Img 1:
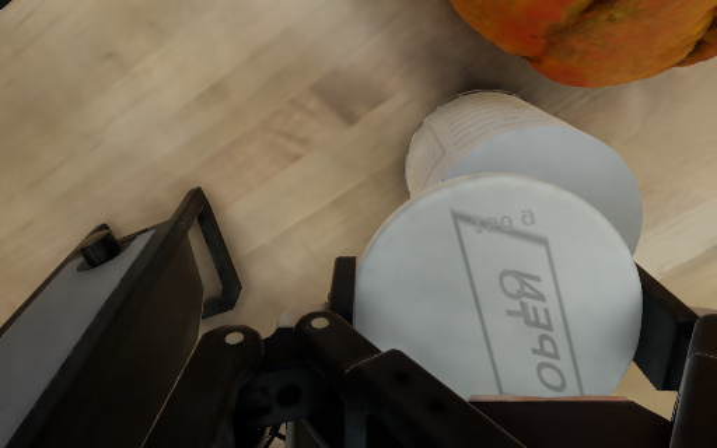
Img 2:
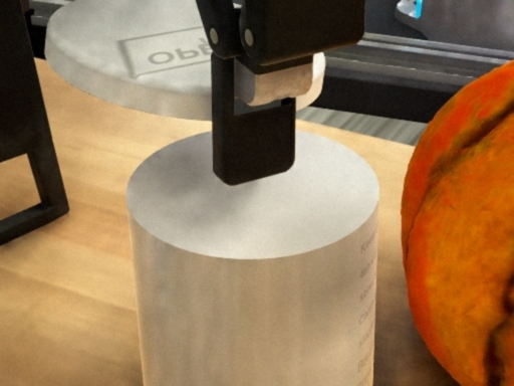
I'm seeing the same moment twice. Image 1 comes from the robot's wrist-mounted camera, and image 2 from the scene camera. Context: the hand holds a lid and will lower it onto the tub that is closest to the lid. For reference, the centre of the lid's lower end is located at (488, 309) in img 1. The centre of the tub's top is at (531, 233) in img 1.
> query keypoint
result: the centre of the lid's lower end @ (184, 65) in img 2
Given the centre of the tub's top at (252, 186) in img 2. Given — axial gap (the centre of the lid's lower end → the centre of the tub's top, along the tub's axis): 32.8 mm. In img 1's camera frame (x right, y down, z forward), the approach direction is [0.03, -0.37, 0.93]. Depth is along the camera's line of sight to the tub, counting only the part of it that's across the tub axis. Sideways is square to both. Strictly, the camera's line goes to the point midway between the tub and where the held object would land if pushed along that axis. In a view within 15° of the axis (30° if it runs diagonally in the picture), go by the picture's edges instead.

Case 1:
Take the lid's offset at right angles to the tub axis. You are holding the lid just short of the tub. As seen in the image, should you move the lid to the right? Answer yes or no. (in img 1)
Yes
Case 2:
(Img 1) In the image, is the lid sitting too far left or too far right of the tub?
Left
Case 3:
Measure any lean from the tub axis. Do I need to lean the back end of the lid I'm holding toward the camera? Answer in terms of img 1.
No.
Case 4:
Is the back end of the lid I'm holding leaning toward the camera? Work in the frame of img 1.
Yes.
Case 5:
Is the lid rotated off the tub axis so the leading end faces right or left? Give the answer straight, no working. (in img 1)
left
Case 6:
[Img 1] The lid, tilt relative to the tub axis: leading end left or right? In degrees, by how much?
left, 5.4°
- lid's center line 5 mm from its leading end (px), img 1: (492, 315)
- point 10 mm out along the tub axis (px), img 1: (540, 245)
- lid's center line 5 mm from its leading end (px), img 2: (186, 48)
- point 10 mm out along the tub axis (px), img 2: (251, 156)
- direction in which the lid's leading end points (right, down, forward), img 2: [-0.15, 0.89, 0.43]
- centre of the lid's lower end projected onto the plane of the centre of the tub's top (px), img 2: (190, 164)
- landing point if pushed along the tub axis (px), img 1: (468, 259)
